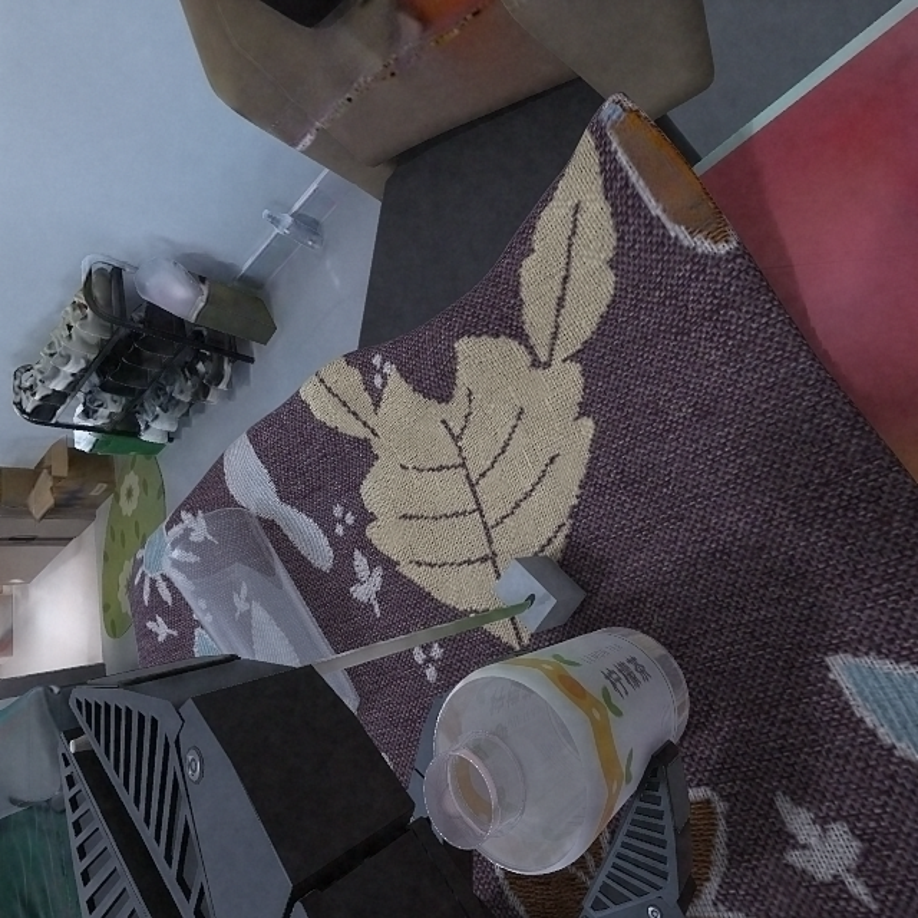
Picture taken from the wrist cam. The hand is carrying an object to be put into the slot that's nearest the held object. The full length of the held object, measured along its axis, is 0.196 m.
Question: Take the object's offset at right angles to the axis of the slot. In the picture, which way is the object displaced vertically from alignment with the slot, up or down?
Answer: Down
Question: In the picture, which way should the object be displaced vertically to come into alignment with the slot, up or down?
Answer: Up
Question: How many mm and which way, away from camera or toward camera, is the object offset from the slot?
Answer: 3.0 mm toward the camera.
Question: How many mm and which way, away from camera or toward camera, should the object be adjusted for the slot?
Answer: 3.0 mm away from the camera.
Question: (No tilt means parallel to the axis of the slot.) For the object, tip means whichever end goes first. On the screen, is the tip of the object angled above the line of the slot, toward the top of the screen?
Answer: Yes
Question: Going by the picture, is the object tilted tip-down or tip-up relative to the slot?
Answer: tip-up
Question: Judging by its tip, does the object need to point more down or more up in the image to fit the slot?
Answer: down
